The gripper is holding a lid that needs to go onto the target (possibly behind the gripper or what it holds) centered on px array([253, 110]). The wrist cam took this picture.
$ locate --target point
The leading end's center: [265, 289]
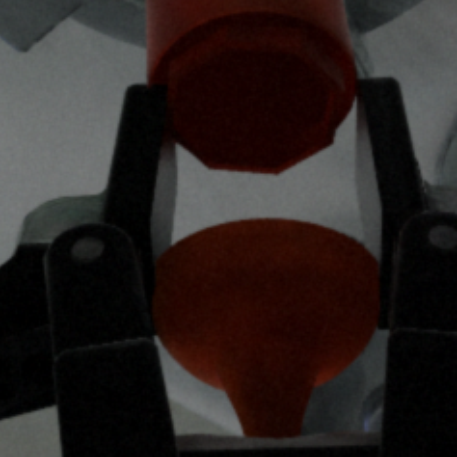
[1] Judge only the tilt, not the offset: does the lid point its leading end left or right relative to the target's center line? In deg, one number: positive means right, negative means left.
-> +1
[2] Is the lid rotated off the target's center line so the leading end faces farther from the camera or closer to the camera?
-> closer
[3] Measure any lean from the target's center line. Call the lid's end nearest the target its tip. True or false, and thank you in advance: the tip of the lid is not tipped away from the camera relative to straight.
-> True
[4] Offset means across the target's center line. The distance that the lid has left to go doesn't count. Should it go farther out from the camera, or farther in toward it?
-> Farther in toward the camera, 11 mm.
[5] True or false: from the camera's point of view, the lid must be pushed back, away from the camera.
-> False
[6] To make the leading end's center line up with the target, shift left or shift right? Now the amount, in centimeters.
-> left, 0.2 cm
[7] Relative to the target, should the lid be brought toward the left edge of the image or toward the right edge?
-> It should be brought toward the left edge.
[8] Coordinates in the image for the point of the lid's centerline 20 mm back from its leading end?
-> [265, 412]
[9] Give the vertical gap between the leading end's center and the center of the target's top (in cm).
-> 2.7 cm
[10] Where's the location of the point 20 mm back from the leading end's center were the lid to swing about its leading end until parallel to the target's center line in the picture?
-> [266, 405]
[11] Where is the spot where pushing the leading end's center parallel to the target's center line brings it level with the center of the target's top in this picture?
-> [264, 160]
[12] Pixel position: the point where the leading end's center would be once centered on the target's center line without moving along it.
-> [253, 238]
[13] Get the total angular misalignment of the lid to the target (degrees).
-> 5°
